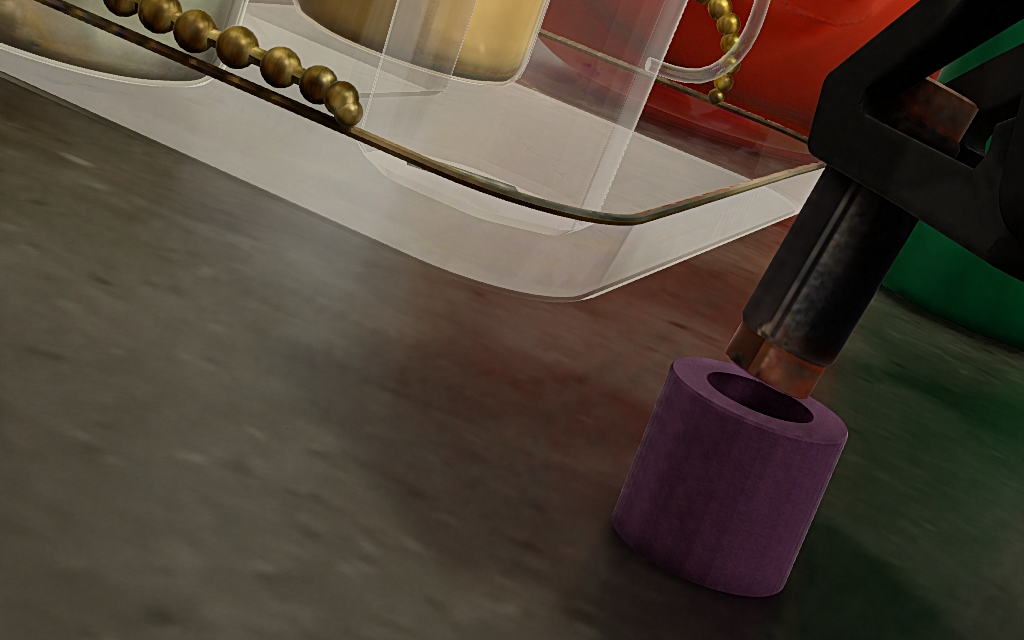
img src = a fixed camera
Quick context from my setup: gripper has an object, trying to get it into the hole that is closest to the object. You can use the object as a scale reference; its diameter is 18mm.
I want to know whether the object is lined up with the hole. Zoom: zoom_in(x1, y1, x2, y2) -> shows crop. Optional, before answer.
zoom_in(434, 0, 1024, 590)
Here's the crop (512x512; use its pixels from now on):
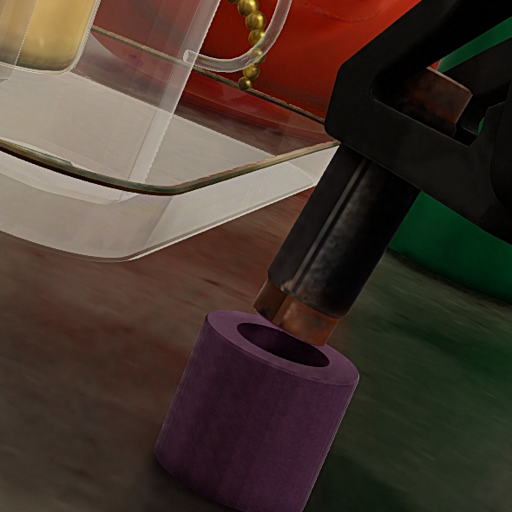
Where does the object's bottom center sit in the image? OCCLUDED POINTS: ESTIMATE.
[287, 326]
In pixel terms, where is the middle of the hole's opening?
[283, 344]
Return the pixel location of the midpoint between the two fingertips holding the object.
[373, 111]
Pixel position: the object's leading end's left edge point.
[251, 306]
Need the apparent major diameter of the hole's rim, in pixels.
100 px
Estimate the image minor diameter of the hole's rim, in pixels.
25 px
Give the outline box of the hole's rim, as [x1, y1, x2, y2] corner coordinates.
[236, 322, 329, 367]
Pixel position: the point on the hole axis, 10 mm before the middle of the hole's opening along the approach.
[301, 299]
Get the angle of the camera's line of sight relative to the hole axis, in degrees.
75 degrees
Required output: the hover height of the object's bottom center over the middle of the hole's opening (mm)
3.7 mm
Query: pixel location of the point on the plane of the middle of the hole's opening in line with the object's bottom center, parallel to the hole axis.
[280, 343]
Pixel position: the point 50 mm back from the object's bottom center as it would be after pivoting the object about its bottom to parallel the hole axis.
[383, 92]
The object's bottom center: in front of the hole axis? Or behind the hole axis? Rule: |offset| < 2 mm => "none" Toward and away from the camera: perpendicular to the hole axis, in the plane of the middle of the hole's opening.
none
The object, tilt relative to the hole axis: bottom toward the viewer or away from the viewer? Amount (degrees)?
toward, 5 degrees
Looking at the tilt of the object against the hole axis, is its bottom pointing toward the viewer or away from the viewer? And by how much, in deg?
toward, 5 degrees
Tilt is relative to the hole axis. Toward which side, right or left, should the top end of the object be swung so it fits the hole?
left
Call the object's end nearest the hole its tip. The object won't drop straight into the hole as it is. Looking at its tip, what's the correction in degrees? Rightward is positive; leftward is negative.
+8°
